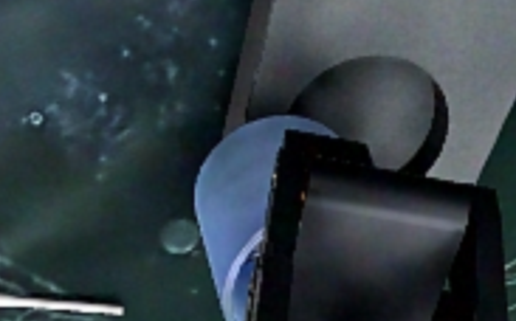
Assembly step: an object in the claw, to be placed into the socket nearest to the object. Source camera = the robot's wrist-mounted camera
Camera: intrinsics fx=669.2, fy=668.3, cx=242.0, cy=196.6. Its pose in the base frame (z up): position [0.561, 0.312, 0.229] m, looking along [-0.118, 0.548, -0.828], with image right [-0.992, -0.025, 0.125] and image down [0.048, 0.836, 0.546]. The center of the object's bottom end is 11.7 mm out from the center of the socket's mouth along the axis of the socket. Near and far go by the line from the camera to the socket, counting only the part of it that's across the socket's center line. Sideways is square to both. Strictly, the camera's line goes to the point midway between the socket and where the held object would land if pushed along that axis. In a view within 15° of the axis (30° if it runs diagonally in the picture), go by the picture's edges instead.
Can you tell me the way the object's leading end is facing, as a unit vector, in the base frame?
[0.08, 0.06, -0.99]

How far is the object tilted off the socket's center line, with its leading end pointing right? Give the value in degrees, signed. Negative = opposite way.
-6

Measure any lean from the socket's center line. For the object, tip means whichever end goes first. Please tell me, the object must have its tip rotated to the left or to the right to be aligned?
To the right.

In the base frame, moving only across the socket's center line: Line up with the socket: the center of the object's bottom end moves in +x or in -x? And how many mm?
-x, 33 mm

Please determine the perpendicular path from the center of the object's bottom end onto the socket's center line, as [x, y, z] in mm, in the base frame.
[-33.0, -13.2, 0.0]

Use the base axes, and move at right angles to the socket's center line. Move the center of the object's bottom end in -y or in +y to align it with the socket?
-y

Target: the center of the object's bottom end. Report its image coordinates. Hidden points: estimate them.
(275, 191)

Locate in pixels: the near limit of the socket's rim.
(337, 64)

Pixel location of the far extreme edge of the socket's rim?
(388, 200)

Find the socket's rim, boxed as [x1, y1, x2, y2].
[280, 55, 448, 208]

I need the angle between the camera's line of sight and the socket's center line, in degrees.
33°

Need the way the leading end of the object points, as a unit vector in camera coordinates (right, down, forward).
[-0.21, -0.49, 0.85]

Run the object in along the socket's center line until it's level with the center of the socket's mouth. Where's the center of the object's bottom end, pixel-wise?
(270, 173)

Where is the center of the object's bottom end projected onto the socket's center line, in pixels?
(374, 153)
